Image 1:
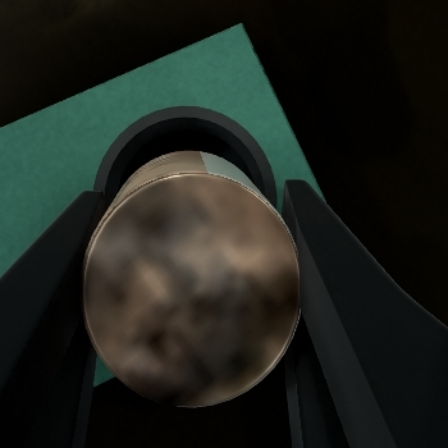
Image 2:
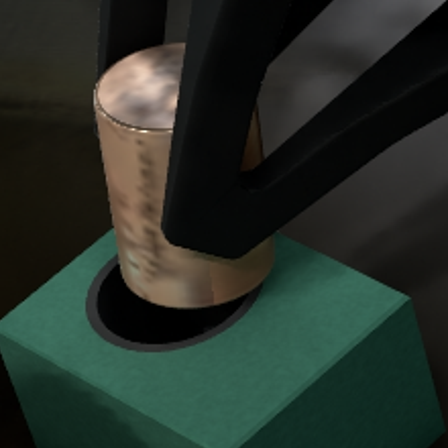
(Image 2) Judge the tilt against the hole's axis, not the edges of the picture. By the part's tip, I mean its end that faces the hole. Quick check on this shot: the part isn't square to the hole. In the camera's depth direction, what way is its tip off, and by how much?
Toward the camera, 3°
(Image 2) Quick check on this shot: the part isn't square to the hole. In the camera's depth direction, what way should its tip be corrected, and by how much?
Away from the camera, 3°
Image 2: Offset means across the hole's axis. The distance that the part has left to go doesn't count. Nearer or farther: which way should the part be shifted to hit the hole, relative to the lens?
Nearer
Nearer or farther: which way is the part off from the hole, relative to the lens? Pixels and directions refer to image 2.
Farther
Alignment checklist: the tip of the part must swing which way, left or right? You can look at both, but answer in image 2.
right
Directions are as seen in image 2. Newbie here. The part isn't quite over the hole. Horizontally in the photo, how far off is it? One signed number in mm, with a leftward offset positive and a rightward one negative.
-5.1 mm
